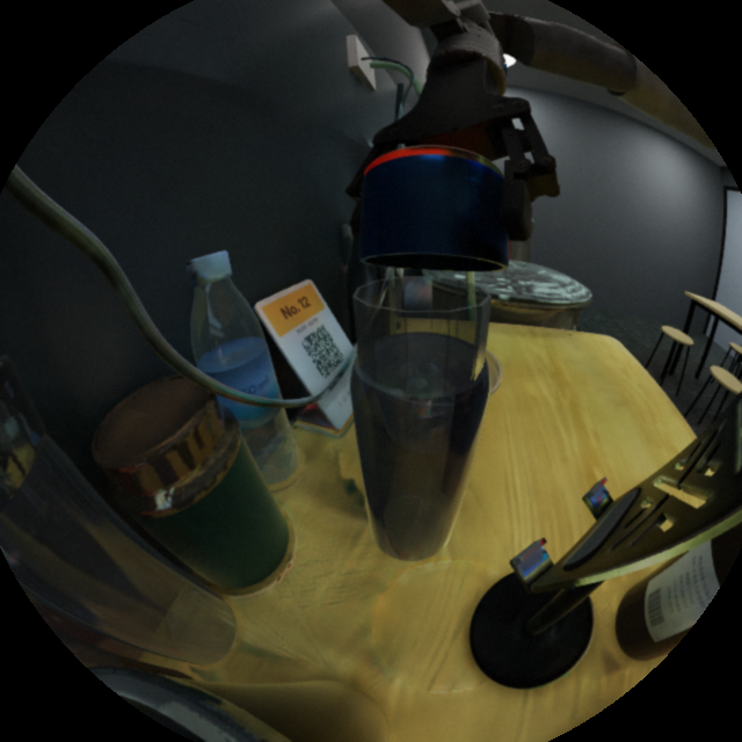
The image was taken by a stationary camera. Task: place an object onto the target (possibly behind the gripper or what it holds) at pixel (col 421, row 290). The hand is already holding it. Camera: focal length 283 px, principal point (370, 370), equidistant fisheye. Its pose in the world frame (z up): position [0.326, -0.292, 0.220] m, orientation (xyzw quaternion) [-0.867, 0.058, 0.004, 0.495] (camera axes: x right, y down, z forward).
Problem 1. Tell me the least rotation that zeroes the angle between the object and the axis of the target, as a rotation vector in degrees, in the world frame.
[14, -6, 0]
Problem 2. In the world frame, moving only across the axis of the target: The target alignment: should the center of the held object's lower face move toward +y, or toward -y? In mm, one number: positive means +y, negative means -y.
-6.0
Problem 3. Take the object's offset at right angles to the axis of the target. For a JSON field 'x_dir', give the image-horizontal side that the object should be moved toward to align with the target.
left
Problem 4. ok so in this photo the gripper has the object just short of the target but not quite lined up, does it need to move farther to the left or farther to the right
farther to the left
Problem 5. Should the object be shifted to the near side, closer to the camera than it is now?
Yes
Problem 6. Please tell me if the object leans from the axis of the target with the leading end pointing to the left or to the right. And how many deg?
2° left
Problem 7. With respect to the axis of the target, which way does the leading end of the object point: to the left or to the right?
Left
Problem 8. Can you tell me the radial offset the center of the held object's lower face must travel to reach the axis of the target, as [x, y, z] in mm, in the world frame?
[-7.0, -6.0, 0.0]
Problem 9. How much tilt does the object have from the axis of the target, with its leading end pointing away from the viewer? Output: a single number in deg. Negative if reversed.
-16
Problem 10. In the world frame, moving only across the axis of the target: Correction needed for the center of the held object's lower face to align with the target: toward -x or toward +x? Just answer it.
-x
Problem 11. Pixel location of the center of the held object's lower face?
(433, 263)
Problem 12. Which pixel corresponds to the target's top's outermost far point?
(423, 276)
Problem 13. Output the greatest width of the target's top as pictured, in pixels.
136
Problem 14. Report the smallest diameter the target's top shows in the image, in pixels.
36
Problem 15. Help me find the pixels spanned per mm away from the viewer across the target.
0.6
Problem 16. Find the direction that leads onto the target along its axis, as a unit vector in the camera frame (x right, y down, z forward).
[0.07, 0.86, 0.51]
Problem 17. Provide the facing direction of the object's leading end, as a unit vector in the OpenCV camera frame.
[-0.02, 0.96, 0.27]
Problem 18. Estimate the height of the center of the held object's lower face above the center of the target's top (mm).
9.8
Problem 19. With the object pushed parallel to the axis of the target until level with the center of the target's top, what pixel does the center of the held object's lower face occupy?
(433, 285)
